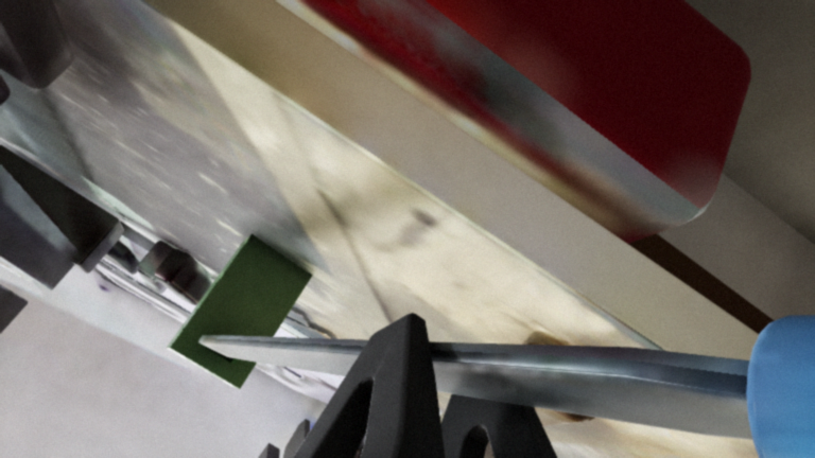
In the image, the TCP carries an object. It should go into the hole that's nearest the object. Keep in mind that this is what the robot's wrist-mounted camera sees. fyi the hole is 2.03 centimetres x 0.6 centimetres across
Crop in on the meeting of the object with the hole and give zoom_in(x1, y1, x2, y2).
zoom_in(150, 300, 260, 410)
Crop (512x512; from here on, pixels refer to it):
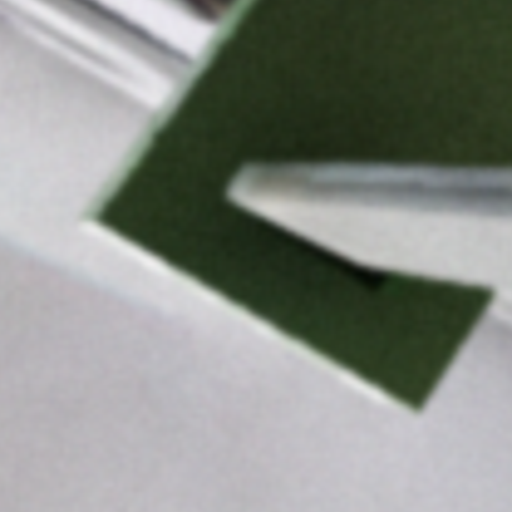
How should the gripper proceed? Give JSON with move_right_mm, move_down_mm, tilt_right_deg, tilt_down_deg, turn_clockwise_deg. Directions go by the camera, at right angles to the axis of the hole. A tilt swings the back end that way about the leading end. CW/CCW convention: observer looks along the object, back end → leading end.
{"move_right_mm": 4.1, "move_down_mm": 2.0, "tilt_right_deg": -6, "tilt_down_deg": -2, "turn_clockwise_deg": 5}
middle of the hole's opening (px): [336, 233]
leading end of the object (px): [307, 215]
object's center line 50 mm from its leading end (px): [437, 229]
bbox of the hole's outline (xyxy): [241, 162, 428, 303]
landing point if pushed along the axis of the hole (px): [299, 215]
